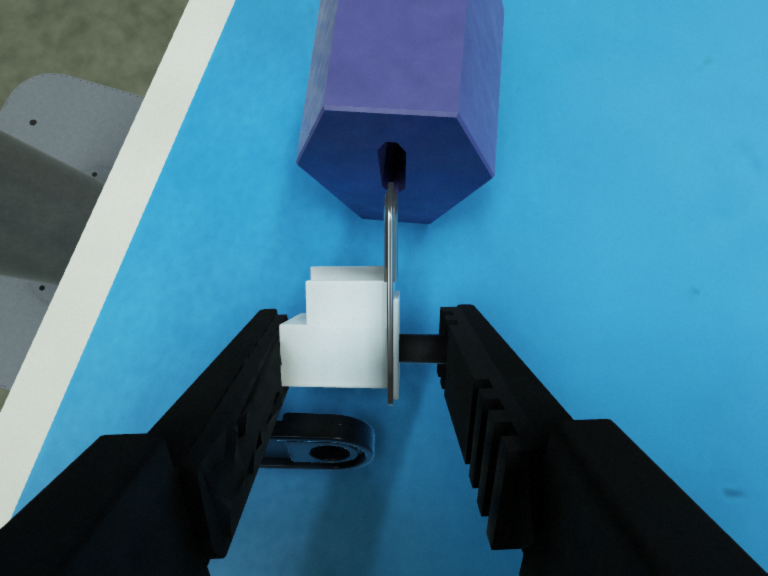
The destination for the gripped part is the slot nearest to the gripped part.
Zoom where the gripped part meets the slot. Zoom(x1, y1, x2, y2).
zoom(130, 20, 570, 460)
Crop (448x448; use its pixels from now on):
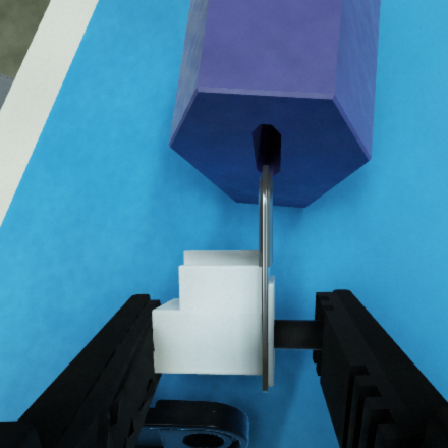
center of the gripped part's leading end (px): (266,166)
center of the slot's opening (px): (267,154)
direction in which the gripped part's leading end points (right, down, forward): [0.00, -1.00, -0.09]
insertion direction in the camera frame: [0.10, -0.98, 0.14]
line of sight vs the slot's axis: 62°
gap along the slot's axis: 4 mm
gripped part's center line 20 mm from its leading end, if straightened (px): (255,270)
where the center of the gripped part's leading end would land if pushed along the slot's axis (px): (268,147)
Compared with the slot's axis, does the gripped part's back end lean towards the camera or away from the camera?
away
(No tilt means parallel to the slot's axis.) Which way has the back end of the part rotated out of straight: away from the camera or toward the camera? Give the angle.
Away from the camera, 13°
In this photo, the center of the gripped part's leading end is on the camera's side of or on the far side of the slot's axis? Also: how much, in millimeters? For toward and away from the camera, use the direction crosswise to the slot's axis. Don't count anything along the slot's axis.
2 mm to the camera's side
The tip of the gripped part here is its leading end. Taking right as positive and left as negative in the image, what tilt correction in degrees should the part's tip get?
6°
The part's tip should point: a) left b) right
b
